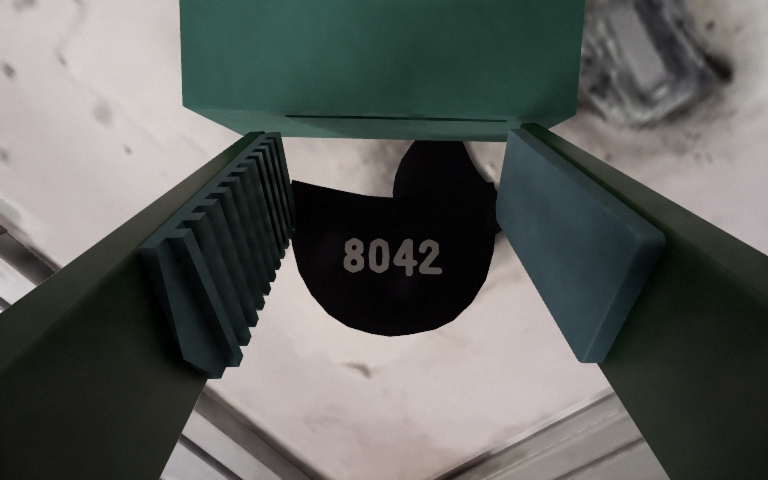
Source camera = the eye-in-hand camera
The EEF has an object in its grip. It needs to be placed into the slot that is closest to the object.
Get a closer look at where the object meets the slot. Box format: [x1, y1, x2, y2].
[110, 80, 510, 480]
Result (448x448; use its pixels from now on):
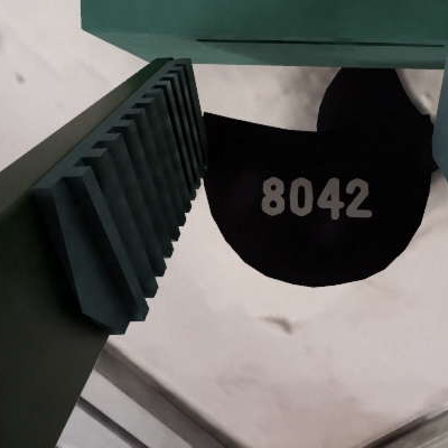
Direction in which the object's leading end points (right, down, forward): [0.03, -1.00, 0.07]
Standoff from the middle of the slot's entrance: 14.4 mm
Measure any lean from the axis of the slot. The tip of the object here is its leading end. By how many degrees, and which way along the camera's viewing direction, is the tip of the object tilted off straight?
10° away from the camera
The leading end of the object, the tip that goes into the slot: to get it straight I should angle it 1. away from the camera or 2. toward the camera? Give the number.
2
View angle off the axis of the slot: 75°
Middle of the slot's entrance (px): (319, 42)
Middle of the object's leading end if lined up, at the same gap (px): (317, 109)
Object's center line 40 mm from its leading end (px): (312, 286)
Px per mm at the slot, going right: 4.6
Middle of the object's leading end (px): (316, 111)
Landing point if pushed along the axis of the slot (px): (318, 48)
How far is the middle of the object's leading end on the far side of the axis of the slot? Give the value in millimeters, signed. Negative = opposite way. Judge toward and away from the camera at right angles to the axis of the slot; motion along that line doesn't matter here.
4.3
